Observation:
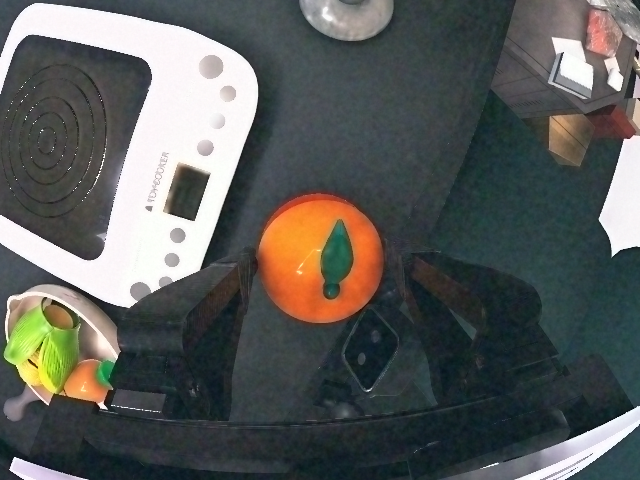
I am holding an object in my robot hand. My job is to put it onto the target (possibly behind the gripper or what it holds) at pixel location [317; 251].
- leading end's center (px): x=320, y=259
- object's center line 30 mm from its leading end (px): x=329, y=294
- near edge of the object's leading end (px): x=302, y=202
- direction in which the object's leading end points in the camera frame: [-0.11, -0.43, 0.90]
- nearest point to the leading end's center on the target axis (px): x=320, y=259
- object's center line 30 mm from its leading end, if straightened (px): x=327, y=282
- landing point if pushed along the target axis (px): x=317, y=250
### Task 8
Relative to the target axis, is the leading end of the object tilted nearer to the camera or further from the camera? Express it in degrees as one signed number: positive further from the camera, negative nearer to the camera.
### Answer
-11
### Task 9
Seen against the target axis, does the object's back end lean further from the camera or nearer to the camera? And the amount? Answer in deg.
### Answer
further, 11°
